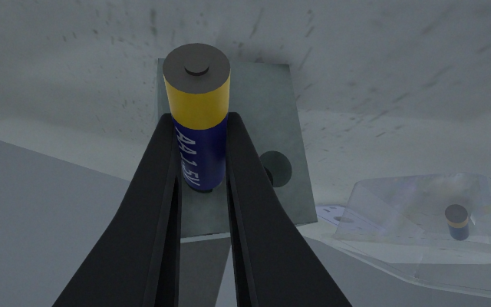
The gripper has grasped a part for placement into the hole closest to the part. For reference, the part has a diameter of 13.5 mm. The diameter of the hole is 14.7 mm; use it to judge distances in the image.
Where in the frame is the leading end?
(204, 171)
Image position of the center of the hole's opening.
(204, 173)
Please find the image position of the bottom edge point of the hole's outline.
(203, 193)
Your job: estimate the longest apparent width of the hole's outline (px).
41 px
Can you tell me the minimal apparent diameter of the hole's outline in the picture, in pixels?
39 px
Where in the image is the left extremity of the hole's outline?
(183, 171)
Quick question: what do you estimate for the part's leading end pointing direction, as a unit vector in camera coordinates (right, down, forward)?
[-0.08, 0.48, 0.87]
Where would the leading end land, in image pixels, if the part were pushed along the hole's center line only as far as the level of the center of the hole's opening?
(199, 178)
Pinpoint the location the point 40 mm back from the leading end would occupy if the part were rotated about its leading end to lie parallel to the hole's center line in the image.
(236, 126)
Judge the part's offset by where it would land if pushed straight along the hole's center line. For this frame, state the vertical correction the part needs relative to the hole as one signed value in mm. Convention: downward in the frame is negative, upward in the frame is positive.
+2 mm
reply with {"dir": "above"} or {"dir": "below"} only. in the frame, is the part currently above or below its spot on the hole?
{"dir": "below"}
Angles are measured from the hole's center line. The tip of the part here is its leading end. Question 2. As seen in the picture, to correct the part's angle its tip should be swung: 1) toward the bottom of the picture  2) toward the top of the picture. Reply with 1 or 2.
2
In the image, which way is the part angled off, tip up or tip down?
Tip down
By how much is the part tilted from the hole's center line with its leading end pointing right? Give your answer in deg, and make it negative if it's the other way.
12
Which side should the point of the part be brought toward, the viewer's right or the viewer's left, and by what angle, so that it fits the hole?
The viewer's left, 12°
